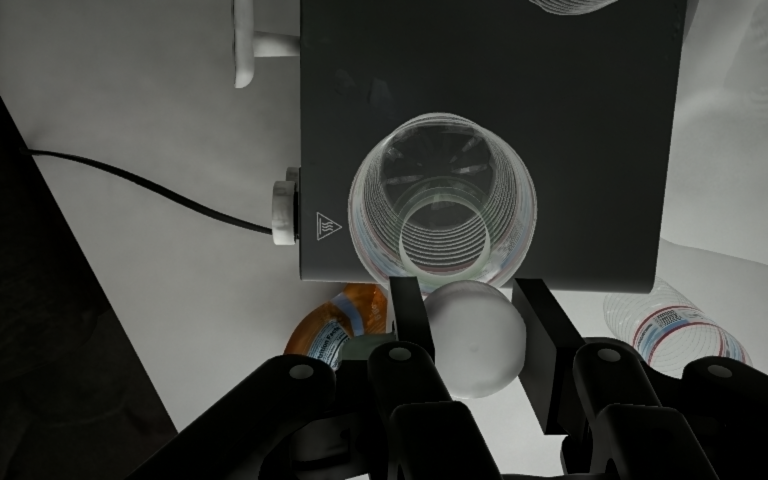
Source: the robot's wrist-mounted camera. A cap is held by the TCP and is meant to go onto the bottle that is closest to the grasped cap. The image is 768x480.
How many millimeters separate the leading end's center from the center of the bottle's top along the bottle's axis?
Can't tell exactly from nearly end-on: probably 8 to 27 mm. A look from the side would help.
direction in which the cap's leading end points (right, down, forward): [-0.06, -0.17, 0.98]

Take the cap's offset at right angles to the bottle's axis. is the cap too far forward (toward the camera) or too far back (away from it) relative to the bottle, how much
too far back, 20 mm

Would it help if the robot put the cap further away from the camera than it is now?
No

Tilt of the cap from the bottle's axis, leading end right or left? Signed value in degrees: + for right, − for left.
-8

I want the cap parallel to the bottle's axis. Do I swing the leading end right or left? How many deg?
8 deg right
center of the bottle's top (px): (443, 237)
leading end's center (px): (465, 332)
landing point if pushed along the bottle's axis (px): (461, 304)

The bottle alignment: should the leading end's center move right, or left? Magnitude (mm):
3 mm left

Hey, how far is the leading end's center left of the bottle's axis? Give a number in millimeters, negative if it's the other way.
-3
